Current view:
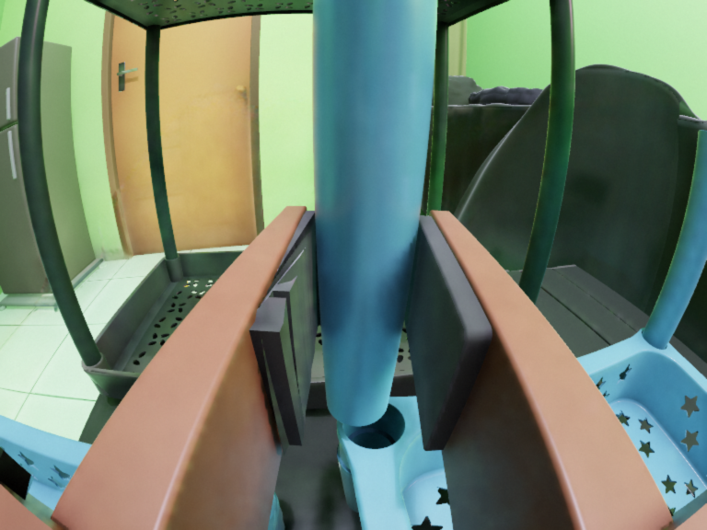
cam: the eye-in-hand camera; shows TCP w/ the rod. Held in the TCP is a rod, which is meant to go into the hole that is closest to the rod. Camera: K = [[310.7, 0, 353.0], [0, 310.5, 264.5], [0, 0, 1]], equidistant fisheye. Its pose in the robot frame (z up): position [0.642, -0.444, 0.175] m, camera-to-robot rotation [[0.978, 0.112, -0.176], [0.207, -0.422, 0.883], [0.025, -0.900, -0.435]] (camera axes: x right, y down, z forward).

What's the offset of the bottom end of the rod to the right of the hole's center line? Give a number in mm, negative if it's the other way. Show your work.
Bottom at (357, 403), hole at (373, 422)
Gap along the axis ≈ 9.7 mm
Pushed straight in, it lands at (356, 422)
Its miss has a component of 17.9 px to the left
Scale that way ≈ 3.21 px/mm
Offset = 17.9 / 3.21 = 5.6 mm
So: -5.6
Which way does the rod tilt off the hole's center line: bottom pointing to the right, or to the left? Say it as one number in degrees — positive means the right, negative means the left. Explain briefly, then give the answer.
Bottom at (357, 403)
50 mm back along its center line: (365, 245)
If it were straight, that would be at (364, 241)
The difference has a component of 1.7 px to the right
At about 5.05 px/mm, that's 1.7 / 5.05 = 0.3 mm
Its rear end leans asin(0.3 / 50) = 0° that way
So: 0
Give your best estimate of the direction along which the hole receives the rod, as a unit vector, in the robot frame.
[0.00, 0.00, -1.00]
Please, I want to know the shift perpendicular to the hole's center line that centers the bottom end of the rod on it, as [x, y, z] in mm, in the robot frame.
[5.5, 0.9, 0.0]
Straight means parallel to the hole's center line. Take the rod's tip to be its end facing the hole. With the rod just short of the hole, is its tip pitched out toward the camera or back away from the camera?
Back away from the camera
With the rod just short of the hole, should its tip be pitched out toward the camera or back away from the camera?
Out toward the camera
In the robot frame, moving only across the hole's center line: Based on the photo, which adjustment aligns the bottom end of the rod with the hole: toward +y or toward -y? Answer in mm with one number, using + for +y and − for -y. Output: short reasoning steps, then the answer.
Move to the right ≈ 5.6 mm, along [0.99, 0.11, 0.00]
Move further from the camera ≈ 0.3 mm, along [-0.11, 0.99, 0.00]
y: 5.6 × 0.11 + 0.3 × 0.99 = 0.9 mm
So: 0.9
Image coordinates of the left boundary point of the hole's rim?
(342, 420)
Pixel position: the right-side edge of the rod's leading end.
(387, 405)
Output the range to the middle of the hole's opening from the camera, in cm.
10.1 cm
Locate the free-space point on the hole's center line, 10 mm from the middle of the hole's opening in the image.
(376, 403)
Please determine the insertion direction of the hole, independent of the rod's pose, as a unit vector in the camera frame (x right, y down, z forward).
[-0.02, 0.90, 0.44]
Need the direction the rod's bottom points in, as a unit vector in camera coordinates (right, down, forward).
[-0.03, 0.88, 0.47]
